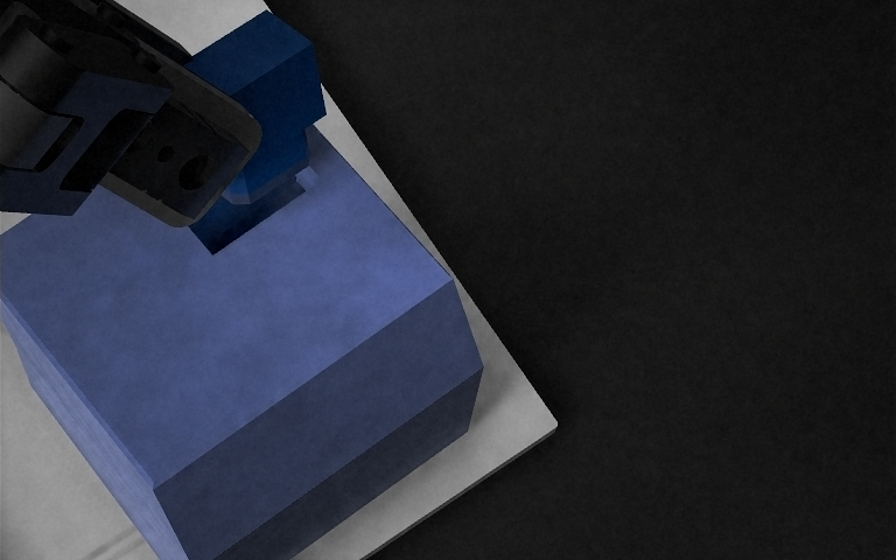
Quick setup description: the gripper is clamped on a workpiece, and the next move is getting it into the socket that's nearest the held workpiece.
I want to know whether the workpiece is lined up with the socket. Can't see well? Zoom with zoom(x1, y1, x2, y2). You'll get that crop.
zoom(60, 0, 440, 380)
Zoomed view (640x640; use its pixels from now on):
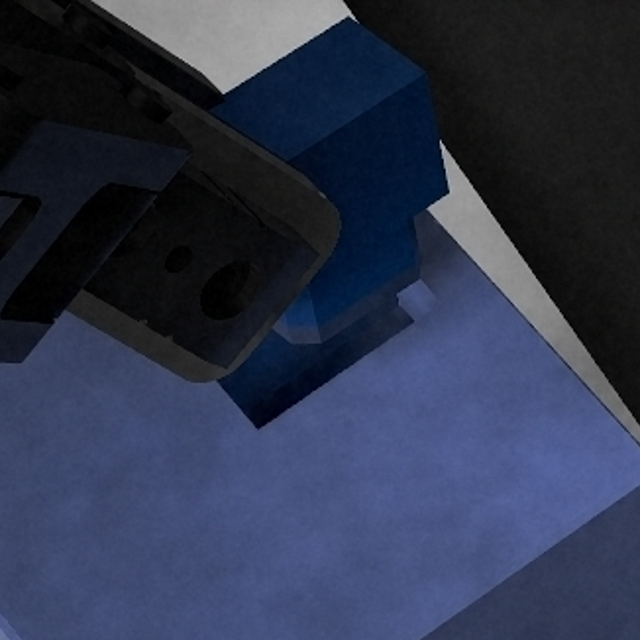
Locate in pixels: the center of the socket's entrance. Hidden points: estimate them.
[312, 323]
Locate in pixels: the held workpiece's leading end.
[345, 292]
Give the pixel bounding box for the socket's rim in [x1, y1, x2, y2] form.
[184, 218, 441, 430]
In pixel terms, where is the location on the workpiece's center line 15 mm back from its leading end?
[321, 180]
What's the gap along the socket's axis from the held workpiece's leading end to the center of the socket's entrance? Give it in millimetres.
4.9 mm
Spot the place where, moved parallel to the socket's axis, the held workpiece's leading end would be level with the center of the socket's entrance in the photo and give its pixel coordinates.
[356, 319]
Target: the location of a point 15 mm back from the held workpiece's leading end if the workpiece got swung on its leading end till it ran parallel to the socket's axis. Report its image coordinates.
[309, 205]
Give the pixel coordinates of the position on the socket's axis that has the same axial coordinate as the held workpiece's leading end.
[301, 295]
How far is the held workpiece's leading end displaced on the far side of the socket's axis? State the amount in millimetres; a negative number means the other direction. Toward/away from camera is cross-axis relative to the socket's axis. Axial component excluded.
-1.7
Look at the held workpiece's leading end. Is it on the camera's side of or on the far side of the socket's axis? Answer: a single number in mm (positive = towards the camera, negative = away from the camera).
1.7
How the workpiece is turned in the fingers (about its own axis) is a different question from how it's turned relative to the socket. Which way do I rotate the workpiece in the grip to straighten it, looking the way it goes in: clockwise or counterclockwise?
clockwise
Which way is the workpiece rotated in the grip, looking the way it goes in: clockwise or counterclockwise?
counterclockwise
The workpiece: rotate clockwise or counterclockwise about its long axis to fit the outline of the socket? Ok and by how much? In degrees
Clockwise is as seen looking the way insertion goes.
7° clockwise
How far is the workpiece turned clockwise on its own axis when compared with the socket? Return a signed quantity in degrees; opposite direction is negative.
-7
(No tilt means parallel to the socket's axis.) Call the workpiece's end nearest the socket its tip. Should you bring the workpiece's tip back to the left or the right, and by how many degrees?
The right, 7°
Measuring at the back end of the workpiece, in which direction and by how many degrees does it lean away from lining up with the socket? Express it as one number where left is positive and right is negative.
-7°
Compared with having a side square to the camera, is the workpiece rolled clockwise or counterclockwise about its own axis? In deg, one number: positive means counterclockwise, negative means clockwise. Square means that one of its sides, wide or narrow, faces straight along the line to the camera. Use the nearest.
30
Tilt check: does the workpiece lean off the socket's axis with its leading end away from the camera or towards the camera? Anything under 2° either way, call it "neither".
Towards
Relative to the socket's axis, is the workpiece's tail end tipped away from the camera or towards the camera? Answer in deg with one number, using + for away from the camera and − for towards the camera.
10
